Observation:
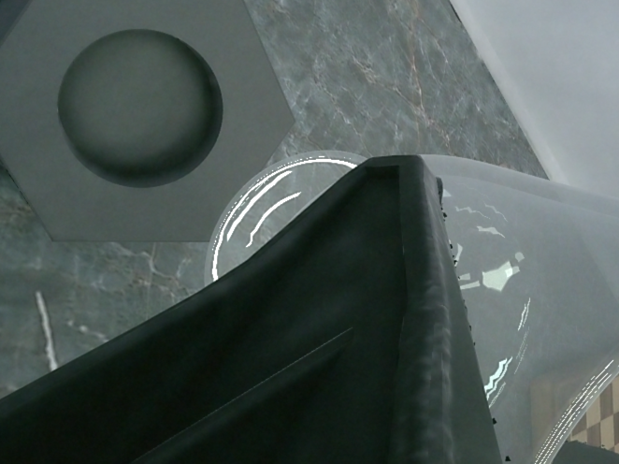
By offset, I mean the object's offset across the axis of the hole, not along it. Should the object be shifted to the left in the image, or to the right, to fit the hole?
It should be shifted to the left.
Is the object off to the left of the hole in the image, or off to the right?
It's off to the right.
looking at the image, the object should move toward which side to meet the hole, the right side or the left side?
the left side
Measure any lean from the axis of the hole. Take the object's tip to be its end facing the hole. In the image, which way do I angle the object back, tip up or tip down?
Tip up
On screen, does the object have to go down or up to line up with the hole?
Up
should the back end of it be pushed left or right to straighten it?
left
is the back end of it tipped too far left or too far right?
right
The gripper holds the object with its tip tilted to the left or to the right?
The tip is tilted to the left.
